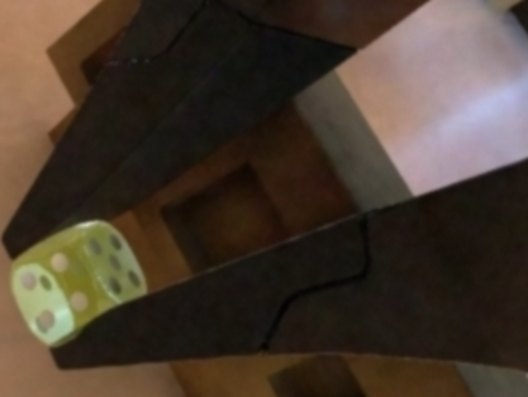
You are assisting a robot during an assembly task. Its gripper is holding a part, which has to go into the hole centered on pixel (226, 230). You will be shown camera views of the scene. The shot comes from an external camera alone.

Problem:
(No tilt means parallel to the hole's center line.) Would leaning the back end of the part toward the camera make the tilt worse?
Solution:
Yes
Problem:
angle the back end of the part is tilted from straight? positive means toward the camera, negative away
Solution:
+5°
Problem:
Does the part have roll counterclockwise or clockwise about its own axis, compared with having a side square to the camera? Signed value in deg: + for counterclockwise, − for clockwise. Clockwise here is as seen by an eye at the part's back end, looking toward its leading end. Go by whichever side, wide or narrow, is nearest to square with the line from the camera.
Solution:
+11
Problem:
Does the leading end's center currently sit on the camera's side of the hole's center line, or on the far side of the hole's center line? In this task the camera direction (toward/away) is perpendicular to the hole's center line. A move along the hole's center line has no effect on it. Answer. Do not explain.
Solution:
Far side
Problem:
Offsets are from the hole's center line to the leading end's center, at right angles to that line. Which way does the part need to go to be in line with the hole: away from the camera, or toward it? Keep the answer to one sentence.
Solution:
It needs to go toward the camera.
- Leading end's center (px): (101, 277)
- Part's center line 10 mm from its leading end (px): (67, 287)
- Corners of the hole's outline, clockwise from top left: (157, 209), (244, 153), (303, 254), (208, 303)
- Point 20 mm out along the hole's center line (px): (166, 248)
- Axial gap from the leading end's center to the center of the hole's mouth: 19.3 mm
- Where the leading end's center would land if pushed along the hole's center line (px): (162, 258)
